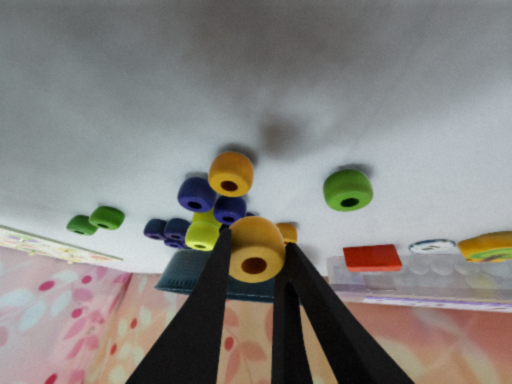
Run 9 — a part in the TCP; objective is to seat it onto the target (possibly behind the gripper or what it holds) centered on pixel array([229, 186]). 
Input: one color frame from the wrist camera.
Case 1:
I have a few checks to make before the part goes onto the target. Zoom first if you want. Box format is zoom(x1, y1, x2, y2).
zoom(170, 120, 360, 310)
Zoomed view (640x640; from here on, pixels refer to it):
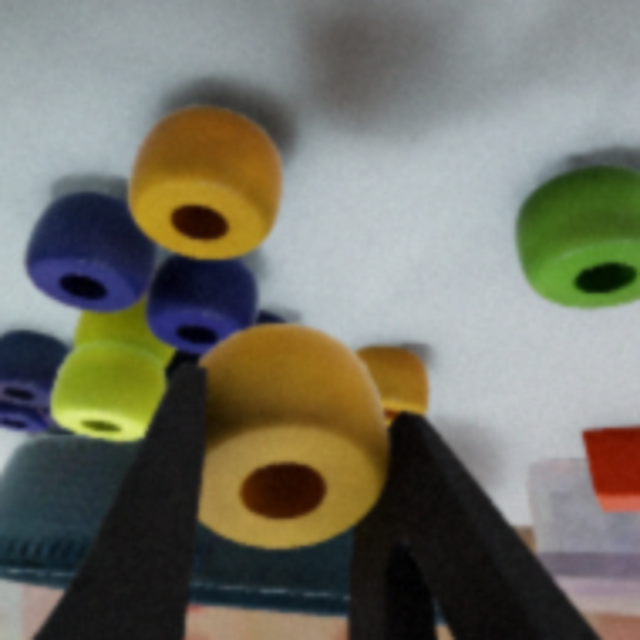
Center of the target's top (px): [199, 223]
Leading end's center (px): [279, 385]
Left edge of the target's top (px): [129, 212]
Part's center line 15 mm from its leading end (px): [282, 468]
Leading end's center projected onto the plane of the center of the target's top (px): [294, 234]

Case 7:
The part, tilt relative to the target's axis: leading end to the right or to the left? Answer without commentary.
Left

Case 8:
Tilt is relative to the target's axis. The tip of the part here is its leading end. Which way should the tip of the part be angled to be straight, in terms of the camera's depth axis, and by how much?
Toward the camera, 26°

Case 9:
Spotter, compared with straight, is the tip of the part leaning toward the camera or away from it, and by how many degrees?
Away from the camera, 26°
